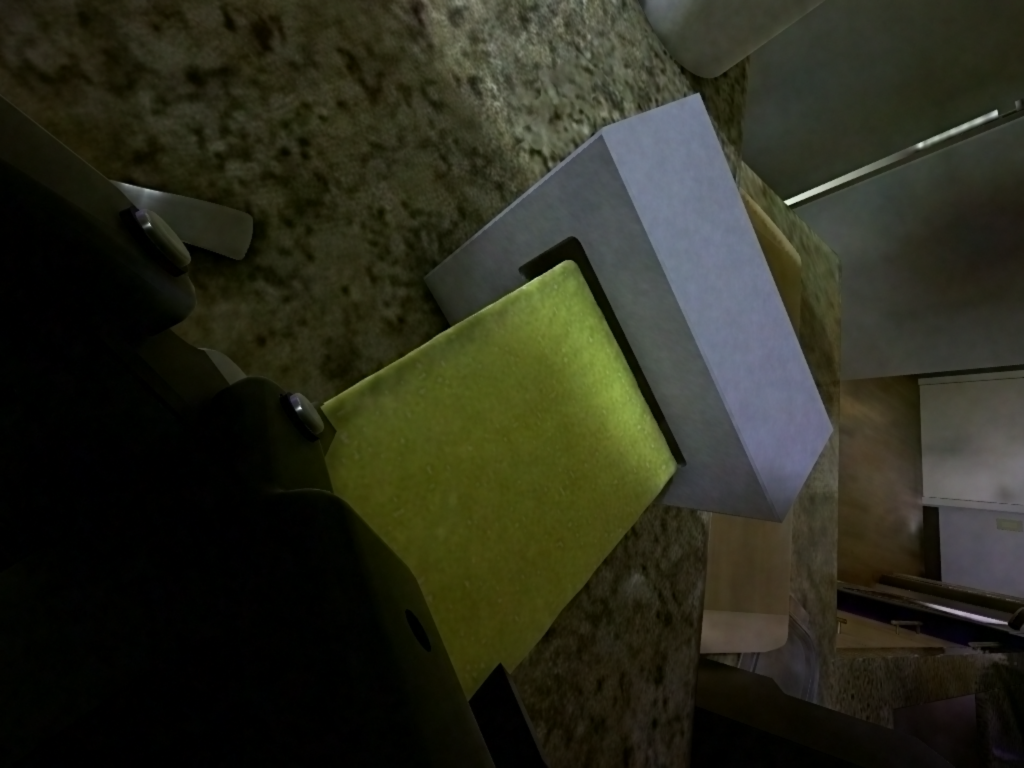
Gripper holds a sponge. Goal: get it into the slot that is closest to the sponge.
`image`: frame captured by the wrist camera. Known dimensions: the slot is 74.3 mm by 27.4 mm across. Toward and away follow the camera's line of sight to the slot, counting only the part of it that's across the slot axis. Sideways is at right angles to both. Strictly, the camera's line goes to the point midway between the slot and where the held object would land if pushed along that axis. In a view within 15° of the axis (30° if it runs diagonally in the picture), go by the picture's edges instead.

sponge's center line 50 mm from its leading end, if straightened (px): (484, 475)

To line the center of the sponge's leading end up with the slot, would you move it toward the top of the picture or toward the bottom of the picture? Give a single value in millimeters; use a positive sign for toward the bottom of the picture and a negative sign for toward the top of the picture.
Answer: -2

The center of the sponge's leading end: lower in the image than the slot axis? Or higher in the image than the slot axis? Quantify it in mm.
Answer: lower, 2 mm
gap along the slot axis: 0 mm
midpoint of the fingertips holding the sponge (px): (377, 556)
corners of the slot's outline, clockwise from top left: (516, 268), (575, 232), (690, 468), (620, 464)
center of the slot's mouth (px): (601, 365)

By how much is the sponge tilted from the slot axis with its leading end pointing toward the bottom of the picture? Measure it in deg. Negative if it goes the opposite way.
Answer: 0

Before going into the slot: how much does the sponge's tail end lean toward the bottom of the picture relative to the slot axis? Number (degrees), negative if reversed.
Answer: 0

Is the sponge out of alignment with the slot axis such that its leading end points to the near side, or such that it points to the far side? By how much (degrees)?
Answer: 0°
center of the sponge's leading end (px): (605, 371)
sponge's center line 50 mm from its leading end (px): (484, 475)
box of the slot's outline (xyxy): [516, 232, 690, 468]

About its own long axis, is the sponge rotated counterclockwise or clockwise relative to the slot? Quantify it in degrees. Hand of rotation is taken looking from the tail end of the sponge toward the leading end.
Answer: counterclockwise, 1°
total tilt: 0°
